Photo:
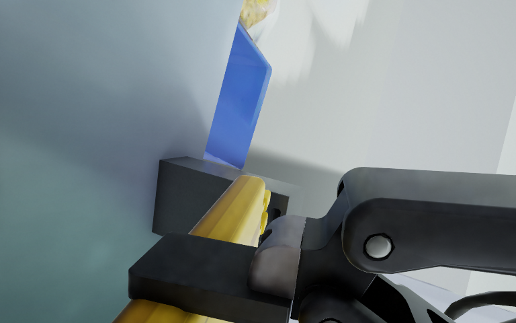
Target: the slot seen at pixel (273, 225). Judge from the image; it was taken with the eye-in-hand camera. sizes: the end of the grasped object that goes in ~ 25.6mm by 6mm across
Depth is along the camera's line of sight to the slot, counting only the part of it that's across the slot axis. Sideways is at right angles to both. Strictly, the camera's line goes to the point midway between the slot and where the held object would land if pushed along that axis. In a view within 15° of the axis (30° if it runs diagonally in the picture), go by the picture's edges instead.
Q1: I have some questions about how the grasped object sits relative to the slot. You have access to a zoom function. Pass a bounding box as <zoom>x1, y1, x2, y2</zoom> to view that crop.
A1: <zoom>170, 140, 320, 290</zoom>
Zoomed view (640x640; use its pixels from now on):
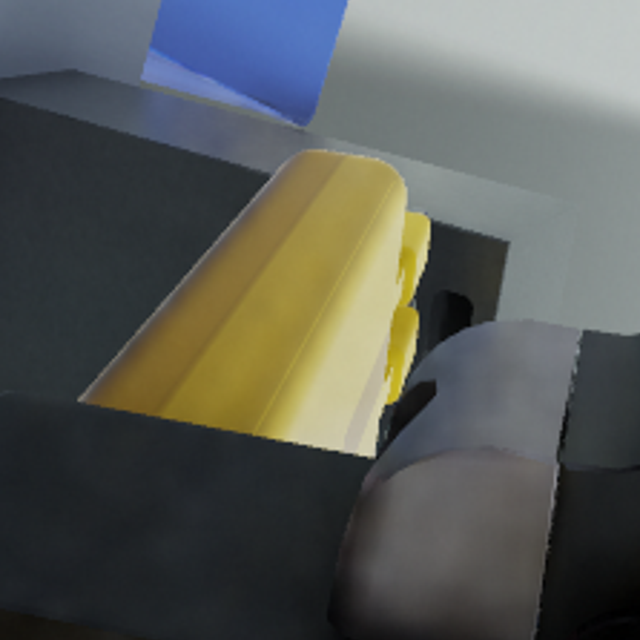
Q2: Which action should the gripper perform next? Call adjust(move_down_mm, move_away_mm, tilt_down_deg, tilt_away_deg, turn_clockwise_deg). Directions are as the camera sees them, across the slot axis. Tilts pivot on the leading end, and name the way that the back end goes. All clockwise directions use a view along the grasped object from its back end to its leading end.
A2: adjust(16.4, 10.4, -14, 10, 2)
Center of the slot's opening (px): (441, 365)
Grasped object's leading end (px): (412, 271)
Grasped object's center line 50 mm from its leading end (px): (359, 396)
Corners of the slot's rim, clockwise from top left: (434, 286), (475, 298), (449, 444), (409, 430)
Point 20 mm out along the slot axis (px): (393, 398)
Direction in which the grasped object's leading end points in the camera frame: [0.17, -0.21, 0.96]
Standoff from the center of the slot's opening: 11 mm
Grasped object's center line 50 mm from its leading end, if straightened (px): (261, 347)
